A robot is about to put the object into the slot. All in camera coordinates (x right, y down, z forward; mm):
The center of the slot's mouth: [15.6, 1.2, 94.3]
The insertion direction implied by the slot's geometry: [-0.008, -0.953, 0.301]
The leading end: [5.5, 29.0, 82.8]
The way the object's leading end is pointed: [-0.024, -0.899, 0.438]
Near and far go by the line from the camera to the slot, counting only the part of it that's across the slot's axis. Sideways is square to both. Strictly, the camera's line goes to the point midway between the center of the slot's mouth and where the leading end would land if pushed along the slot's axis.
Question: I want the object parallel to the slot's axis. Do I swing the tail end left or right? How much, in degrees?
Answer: 1.9 degrees left
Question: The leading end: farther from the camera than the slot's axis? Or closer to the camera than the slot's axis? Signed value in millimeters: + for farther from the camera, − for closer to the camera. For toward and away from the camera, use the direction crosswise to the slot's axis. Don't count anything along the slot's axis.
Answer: -4
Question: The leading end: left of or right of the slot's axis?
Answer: left
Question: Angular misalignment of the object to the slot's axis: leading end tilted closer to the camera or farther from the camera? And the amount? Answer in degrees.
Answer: 8.3 degrees farther
